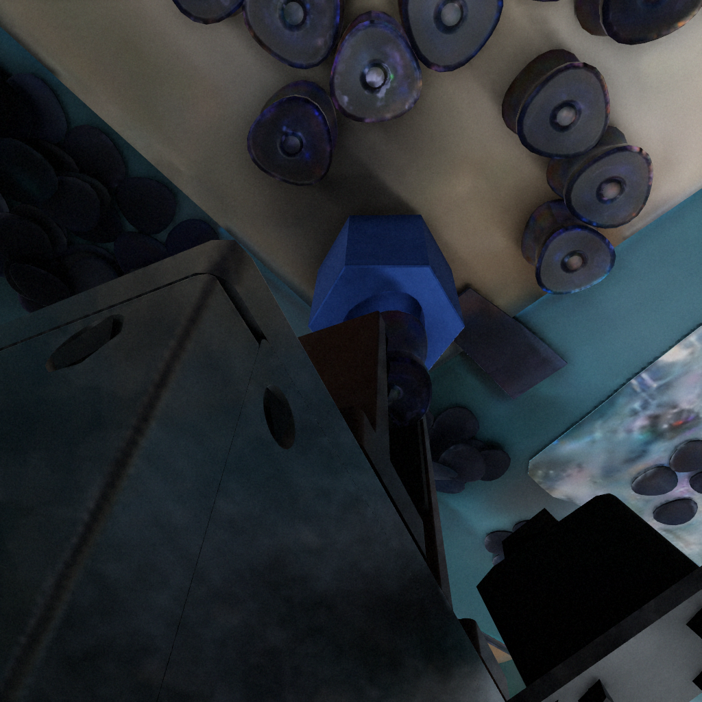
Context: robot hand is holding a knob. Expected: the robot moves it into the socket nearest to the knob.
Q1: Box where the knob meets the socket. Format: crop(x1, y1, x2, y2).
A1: crop(290, 230, 480, 420)
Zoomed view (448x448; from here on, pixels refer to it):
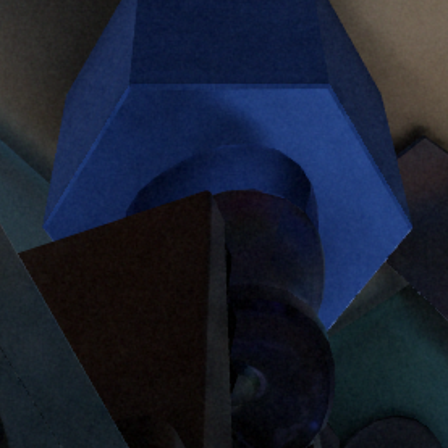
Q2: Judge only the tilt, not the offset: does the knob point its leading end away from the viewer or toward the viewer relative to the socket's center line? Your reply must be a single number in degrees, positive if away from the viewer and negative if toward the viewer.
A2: 0
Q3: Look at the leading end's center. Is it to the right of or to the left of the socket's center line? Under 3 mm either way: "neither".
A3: neither
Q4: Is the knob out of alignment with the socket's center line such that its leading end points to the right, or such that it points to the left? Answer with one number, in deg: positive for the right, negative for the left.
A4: 0
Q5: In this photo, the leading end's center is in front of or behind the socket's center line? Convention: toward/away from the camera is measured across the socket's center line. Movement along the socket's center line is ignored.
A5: In front
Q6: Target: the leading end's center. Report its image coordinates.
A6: [229, 272]
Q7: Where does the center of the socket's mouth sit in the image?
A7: [226, 229]
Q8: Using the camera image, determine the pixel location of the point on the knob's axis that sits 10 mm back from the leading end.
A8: [230, 325]
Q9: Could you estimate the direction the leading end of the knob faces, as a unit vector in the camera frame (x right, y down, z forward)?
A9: [0.04, -0.60, 0.80]
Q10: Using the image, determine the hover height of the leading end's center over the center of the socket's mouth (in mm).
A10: 11.8 mm
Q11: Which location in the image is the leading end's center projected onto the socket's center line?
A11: [228, 285]
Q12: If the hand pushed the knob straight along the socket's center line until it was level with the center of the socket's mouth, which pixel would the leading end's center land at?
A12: [227, 216]
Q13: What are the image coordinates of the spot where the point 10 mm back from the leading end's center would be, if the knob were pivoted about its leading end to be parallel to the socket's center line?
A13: [230, 325]
